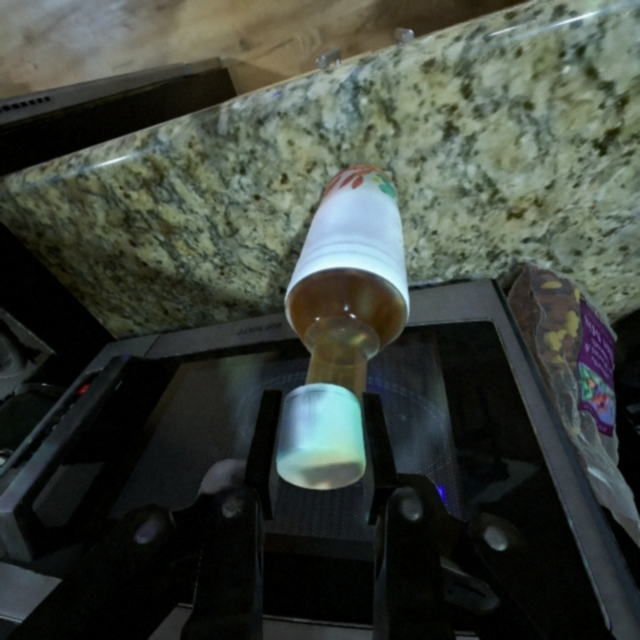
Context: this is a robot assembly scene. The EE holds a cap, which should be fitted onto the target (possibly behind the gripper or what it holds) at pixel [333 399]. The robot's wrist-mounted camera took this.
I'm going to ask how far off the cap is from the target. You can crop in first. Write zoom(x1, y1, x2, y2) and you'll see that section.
zoom(220, 320, 400, 500)
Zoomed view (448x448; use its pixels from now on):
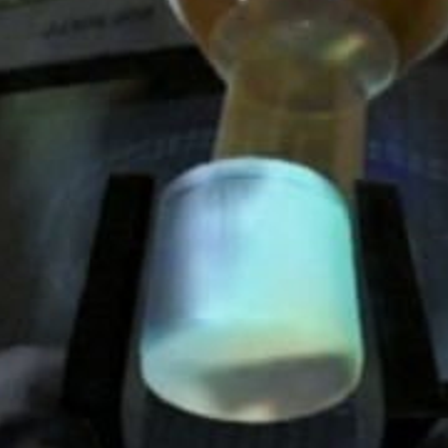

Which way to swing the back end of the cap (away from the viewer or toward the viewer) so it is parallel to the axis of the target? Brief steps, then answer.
If it were straight, the cap would be seen about 59° from end-on
It's seen about 55° from end-on
Its back end leans 59 - 55 = 4° toward the viewer, so its leading end points away from the viewer
Final answer: away

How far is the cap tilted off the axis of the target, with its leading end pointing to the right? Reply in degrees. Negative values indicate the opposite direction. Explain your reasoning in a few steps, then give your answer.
Leading end at (252, 219)
20 mm back along its center line: (250, 345)
If it were straight, that would be at (232, 348)
The difference has a component of 17.0 px to the right
At about 7.34 px/mm, that's 17.0 / 7.34 = 2.3 mm
Its back end leans asin(2.3 / 20) = 7° that way, so its leading end points to the left
Final answer: -7

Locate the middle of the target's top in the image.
(282, 197)

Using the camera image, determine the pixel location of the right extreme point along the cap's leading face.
(349, 225)

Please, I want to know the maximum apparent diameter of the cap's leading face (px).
194 px

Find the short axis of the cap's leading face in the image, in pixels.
116 px

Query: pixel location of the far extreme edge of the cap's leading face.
(246, 273)

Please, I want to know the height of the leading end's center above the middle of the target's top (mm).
4.9 mm

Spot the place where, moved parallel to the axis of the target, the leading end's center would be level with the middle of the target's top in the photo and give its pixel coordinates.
(256, 192)

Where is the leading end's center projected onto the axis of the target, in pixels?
(278, 225)
